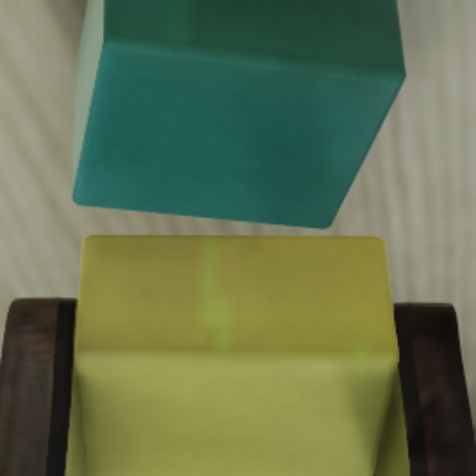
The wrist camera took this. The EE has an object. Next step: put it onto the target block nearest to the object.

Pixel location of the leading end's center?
[229, 311]
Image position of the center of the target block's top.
[228, 147]
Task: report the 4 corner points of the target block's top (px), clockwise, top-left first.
[102, 41], [411, 77], [331, 234], [69, 209]
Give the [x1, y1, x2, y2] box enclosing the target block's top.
[69, 41, 411, 234]
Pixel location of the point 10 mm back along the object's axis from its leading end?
[231, 383]
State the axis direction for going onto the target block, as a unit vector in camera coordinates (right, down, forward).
[-0.01, -0.87, 0.50]
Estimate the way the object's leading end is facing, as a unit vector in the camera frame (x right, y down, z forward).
[0.01, -0.79, 0.62]
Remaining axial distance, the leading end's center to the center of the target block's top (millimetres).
20.3 mm
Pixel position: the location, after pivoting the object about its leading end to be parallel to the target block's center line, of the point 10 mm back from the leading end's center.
[232, 390]
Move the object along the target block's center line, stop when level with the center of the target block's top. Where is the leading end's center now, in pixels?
[225, 167]
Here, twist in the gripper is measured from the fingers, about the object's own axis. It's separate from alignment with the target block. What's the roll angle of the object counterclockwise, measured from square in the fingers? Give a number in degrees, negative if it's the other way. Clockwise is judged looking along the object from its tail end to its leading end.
-1
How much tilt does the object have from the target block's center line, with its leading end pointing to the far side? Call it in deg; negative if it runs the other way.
+8
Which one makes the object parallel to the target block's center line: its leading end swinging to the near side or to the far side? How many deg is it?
8° to the near side
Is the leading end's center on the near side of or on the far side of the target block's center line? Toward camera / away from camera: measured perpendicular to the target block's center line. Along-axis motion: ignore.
Far side
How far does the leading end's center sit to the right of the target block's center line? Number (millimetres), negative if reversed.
-0.5
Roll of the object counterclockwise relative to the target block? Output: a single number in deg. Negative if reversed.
+10
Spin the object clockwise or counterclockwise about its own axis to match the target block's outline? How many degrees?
10° clockwise
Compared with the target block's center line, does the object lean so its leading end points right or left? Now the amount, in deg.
0°
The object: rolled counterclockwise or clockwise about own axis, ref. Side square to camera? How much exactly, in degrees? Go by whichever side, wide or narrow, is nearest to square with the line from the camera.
3° clockwise
